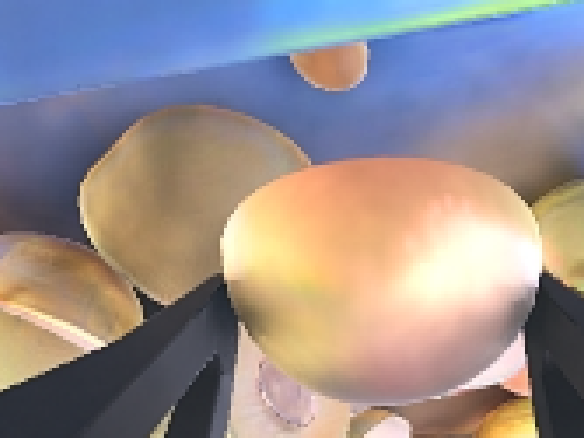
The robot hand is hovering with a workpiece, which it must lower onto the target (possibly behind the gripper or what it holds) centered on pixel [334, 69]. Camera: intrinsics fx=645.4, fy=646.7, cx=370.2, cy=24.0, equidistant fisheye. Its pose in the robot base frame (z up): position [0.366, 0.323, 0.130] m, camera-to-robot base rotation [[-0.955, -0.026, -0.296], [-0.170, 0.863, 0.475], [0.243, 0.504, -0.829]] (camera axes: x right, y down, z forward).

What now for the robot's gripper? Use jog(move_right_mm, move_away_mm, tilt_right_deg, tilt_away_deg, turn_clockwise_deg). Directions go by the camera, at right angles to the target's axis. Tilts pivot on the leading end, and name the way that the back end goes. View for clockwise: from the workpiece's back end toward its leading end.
jog(3.1, -4.1, 15, -2, 0)
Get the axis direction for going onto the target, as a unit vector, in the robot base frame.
[0.00, 0.00, -1.00]
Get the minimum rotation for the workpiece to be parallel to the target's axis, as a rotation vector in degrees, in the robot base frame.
[8, -13, 0]
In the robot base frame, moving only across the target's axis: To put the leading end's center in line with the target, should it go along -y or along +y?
-y
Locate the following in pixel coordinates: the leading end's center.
(383, 259)
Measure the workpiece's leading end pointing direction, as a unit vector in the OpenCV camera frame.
[0.00, -0.60, 0.80]
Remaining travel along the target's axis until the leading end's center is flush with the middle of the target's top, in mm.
52.3 mm
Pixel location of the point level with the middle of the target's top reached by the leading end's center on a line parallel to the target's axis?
(326, 86)
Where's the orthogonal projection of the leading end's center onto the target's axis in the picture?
(395, 240)
